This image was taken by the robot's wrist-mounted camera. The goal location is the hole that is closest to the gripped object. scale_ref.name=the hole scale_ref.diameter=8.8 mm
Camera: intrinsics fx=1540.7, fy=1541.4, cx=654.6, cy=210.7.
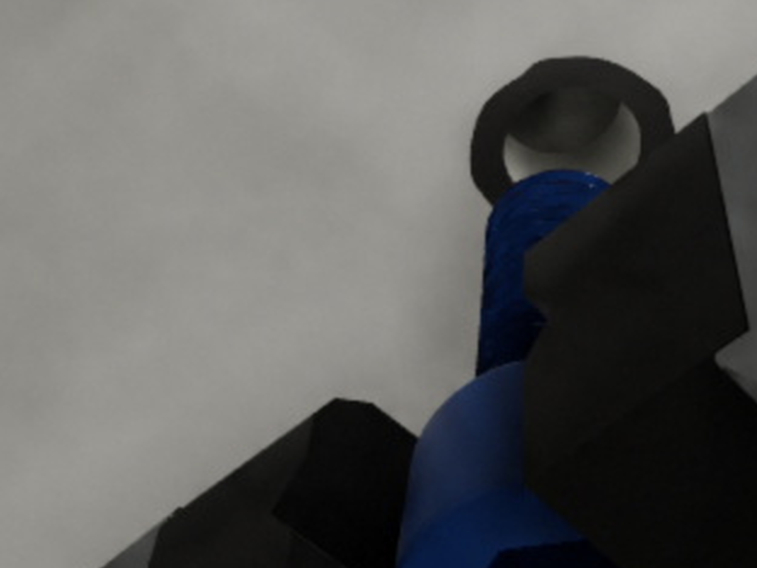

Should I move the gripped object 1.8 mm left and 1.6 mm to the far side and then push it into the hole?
No. That move goes the wrong way. Tilt the gripped object's tail end 7° right and 3° to the near side, pivoting on its leading end. Move the gripped object 1.8 mm right and 1.6 mm to the far side. Then push it straight in.
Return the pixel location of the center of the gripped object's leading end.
(561, 230)
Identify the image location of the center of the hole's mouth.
(573, 151)
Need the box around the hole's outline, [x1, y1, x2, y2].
[504, 85, 642, 214]
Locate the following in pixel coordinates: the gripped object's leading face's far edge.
(578, 292)
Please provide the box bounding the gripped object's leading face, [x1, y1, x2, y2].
[486, 165, 636, 293]
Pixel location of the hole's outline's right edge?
(642, 134)
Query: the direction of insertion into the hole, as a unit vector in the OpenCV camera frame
[-0.15, -0.43, 0.89]
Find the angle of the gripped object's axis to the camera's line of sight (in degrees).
31
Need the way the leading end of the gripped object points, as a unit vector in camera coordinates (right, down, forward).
[-0.04, -0.50, 0.86]
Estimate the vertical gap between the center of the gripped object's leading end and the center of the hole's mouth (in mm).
13.5
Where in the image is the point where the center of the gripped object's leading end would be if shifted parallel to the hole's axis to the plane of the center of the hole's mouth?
(539, 135)
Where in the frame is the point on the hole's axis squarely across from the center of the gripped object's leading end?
(600, 247)
